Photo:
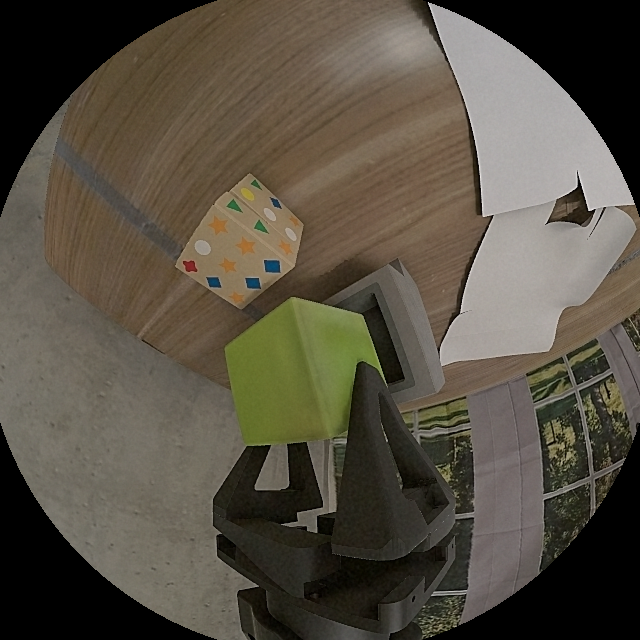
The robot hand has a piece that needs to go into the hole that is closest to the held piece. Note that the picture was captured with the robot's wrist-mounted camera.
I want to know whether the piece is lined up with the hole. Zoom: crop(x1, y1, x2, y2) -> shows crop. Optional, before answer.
crop(190, 250, 460, 520)
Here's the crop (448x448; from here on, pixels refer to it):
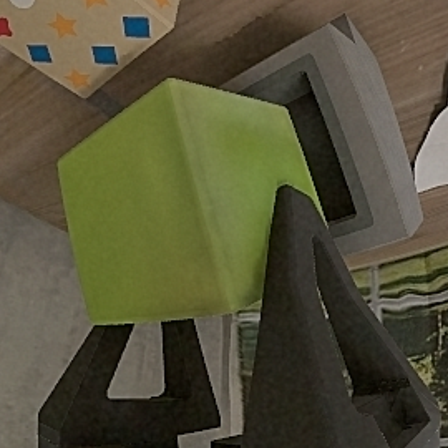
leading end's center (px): (246, 205)
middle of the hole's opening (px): (263, 168)
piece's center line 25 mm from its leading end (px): (201, 211)
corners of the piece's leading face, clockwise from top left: (175, 163), (287, 105), (338, 256), (209, 288)
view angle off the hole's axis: 30.8°
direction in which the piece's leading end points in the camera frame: [0.62, 0.10, 0.78]
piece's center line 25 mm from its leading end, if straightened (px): (202, 214)
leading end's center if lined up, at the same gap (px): (247, 170)
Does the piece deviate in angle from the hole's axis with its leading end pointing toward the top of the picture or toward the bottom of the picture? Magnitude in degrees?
down, 1.8°
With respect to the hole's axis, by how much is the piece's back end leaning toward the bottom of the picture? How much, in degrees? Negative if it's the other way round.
-1.8
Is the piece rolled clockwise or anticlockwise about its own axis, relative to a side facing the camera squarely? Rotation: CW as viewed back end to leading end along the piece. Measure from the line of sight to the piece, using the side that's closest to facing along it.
anticlockwise
